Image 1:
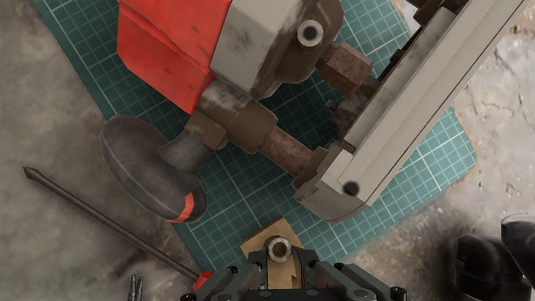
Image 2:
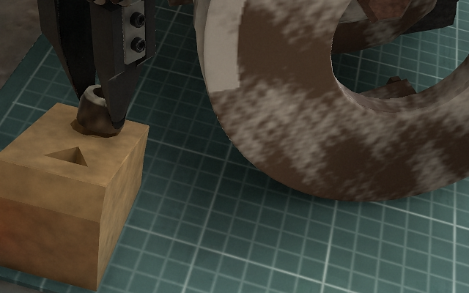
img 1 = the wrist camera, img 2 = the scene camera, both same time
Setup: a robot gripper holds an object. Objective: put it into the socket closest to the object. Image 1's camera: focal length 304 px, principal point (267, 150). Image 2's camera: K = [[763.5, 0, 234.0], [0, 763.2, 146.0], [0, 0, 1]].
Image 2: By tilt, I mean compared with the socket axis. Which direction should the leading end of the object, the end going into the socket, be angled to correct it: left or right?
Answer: right
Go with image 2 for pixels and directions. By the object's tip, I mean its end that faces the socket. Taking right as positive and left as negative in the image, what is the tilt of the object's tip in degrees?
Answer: -3°
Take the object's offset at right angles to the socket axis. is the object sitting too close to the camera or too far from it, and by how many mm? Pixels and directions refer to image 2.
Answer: too close to the camera, 3 mm
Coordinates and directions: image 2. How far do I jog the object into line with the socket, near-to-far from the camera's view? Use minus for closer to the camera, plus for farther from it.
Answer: +3 mm
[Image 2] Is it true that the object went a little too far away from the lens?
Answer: No
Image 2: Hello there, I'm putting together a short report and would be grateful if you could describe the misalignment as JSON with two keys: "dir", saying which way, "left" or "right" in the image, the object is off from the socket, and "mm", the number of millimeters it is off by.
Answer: {"dir": "right", "mm": 1}
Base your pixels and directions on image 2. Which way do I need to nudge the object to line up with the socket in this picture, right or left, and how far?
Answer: Left, 1 mm
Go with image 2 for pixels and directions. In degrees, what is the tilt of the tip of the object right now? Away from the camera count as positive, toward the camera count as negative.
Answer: +4°
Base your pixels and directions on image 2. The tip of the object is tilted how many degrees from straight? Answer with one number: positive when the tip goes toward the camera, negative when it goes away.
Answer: -4°
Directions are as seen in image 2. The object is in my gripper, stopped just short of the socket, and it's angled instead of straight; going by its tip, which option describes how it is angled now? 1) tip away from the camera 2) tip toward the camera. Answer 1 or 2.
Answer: 1
